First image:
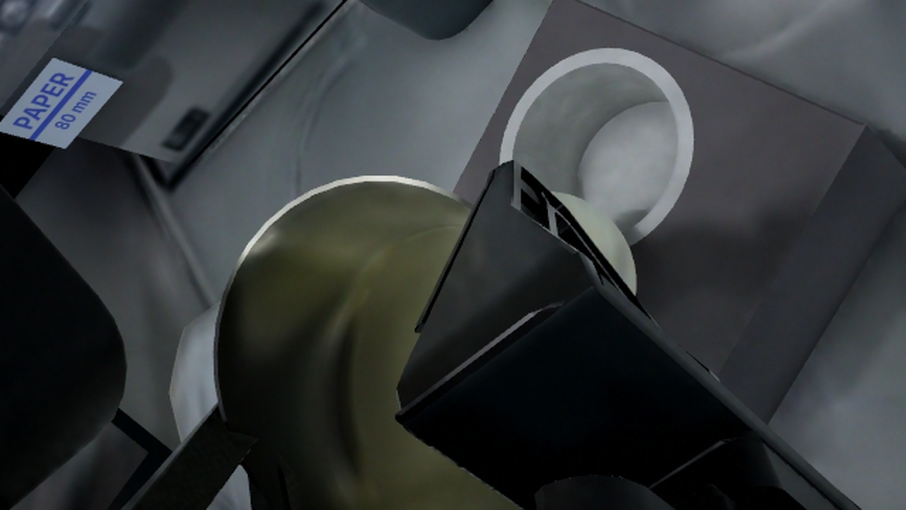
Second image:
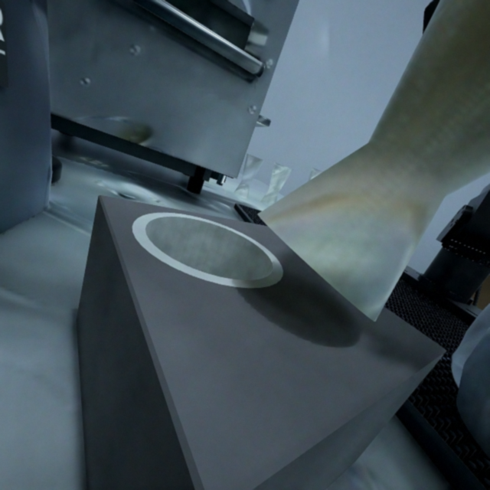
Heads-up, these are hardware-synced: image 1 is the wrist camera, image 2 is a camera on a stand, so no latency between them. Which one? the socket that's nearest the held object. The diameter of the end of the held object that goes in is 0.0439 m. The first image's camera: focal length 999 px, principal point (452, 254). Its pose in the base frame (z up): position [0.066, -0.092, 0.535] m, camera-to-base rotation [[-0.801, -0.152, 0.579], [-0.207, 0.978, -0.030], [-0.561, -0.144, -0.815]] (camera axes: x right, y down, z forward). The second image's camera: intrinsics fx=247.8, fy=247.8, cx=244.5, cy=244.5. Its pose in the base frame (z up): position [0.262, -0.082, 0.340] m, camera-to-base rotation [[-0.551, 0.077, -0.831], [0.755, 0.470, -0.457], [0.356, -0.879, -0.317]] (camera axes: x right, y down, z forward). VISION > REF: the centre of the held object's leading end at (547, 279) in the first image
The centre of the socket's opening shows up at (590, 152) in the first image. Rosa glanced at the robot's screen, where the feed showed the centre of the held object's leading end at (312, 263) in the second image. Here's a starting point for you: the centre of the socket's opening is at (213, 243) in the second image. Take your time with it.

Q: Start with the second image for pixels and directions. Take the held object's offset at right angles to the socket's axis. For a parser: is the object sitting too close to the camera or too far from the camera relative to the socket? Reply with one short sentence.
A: It is too close to the camera.

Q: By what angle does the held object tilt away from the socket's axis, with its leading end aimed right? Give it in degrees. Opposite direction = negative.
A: -19

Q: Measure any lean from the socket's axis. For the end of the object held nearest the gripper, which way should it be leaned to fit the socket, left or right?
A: left

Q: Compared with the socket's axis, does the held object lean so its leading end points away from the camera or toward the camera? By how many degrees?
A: toward, 10°

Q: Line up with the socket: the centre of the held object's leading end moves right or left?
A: left

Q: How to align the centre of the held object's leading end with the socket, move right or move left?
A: left

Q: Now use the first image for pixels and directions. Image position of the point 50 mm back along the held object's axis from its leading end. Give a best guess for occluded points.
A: (484, 317)

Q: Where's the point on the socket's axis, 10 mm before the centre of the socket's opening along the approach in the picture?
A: (573, 143)

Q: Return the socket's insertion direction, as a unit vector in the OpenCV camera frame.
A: [0.56, 0.14, 0.82]

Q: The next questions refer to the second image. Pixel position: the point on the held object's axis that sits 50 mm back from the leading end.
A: (445, 126)

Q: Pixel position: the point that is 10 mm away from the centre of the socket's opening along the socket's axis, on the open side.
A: (222, 218)

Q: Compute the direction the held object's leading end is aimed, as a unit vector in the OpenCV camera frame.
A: [-0.66, 0.73, 0.17]

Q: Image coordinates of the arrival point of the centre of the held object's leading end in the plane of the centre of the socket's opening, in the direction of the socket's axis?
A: (295, 295)

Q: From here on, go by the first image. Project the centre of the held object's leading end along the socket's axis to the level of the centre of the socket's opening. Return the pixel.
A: (570, 285)
